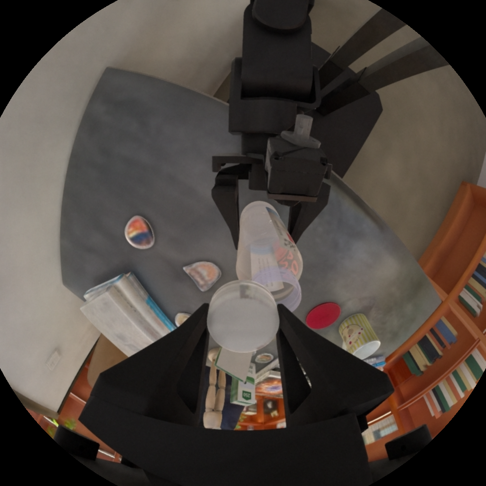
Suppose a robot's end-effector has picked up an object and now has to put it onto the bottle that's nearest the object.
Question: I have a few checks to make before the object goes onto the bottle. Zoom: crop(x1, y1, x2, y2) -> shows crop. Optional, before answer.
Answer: crop(120, 210, 330, 420)
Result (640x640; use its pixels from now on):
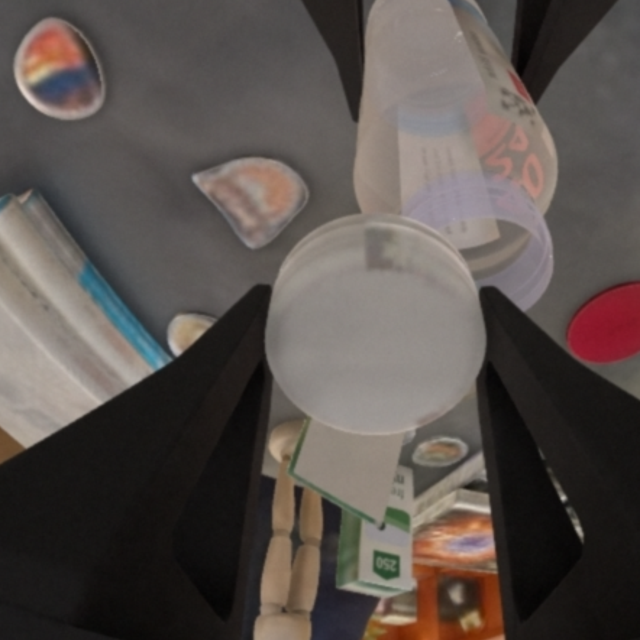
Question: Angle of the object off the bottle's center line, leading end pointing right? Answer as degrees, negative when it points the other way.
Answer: -3
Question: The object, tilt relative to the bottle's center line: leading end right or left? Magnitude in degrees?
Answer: Left, 3 degrees
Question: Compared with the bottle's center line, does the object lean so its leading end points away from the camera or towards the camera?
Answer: Away
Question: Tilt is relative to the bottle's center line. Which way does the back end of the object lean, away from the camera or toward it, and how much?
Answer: Toward the camera, 17 degrees.
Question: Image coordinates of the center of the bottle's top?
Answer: (477, 277)
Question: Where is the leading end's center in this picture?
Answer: (374, 305)
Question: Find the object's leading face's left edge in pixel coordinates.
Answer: (275, 312)
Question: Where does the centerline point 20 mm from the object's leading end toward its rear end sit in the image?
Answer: (375, 355)
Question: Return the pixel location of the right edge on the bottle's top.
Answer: (554, 268)
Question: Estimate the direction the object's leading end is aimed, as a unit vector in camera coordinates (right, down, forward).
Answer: [-0.01, -0.11, 0.99]
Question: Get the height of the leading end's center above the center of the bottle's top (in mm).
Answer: 8.0 mm
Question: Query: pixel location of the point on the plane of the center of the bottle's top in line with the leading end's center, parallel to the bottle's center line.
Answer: (375, 280)
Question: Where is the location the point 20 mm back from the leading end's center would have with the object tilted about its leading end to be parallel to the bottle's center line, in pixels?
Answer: (372, 380)
